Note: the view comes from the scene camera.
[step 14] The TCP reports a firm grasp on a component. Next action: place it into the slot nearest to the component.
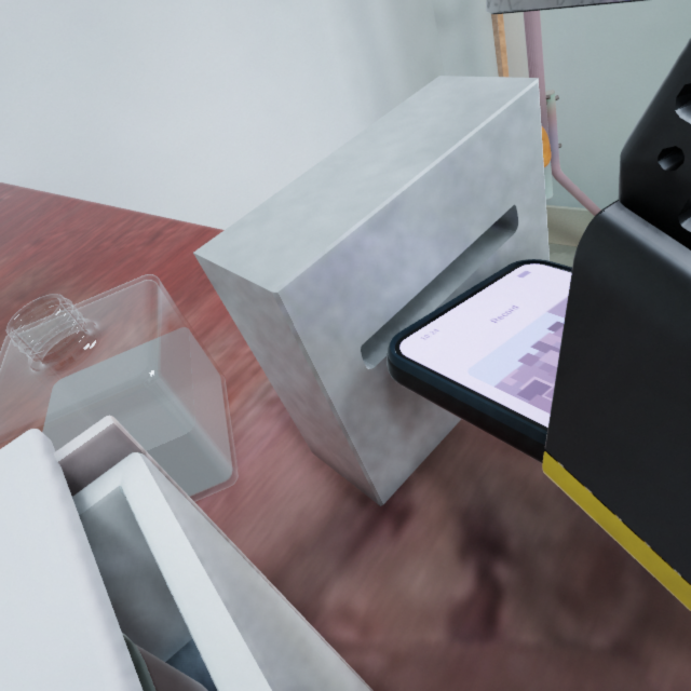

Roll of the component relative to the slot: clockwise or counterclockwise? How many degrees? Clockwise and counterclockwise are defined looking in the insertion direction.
clockwise, 14°
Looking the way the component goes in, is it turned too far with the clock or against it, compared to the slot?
With it
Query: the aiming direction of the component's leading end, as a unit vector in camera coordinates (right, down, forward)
[-0.66, -0.36, 0.67]
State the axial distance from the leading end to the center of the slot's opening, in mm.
2 mm
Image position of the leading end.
(455, 306)
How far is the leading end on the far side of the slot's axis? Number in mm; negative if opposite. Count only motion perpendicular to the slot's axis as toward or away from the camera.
7
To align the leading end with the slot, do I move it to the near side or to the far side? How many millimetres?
near side, 7 mm
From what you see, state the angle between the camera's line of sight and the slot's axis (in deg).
55°
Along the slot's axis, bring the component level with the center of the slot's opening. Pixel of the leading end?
(451, 304)
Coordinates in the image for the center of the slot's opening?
(446, 282)
